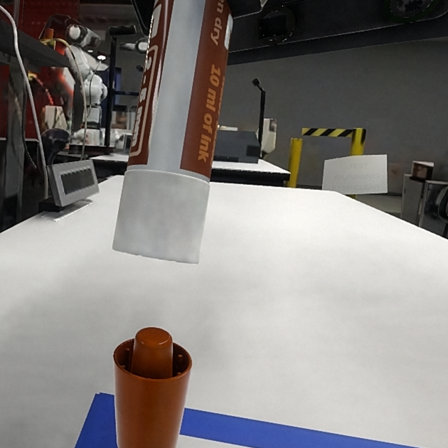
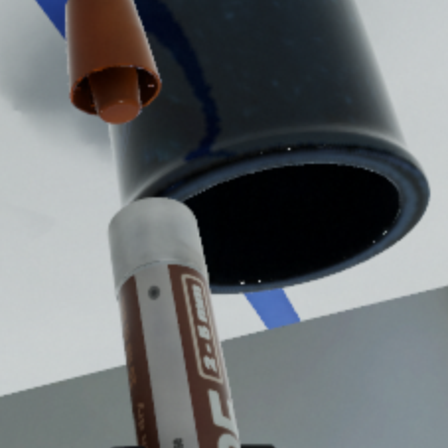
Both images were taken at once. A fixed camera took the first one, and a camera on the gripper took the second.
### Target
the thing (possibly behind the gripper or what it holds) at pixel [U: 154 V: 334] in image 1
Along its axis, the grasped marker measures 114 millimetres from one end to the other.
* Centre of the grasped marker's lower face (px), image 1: (154, 256)
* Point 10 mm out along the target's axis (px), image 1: (156, 294)
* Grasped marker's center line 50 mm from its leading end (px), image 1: (191, 27)
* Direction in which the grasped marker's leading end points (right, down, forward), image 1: [-0.16, 0.98, -0.11]
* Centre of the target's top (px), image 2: (119, 113)
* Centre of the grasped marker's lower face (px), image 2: (151, 228)
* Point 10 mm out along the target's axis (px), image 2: (127, 156)
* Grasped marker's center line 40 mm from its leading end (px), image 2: (180, 395)
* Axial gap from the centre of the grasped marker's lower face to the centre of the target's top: 21.9 mm
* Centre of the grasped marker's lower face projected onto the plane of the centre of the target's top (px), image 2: (134, 135)
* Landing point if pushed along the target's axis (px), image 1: (148, 356)

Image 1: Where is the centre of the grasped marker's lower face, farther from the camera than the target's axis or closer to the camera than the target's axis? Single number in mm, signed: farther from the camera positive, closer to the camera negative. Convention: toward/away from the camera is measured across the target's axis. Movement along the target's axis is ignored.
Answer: -9.5

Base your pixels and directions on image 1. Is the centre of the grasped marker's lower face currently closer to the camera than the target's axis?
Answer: Yes

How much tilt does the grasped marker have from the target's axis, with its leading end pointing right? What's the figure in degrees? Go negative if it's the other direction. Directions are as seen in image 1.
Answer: -5

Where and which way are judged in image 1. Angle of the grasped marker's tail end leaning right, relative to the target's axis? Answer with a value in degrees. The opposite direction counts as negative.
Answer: 5

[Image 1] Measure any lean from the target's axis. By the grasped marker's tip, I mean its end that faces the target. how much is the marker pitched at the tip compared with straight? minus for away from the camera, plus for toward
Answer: +16°

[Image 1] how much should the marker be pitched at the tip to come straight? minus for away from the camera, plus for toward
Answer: -16°

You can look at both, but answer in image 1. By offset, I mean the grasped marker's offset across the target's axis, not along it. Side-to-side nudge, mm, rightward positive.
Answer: 1.0 mm

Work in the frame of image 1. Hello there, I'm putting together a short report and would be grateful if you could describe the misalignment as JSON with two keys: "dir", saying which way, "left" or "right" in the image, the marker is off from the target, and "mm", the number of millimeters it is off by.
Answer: {"dir": "left", "mm": 1.0}
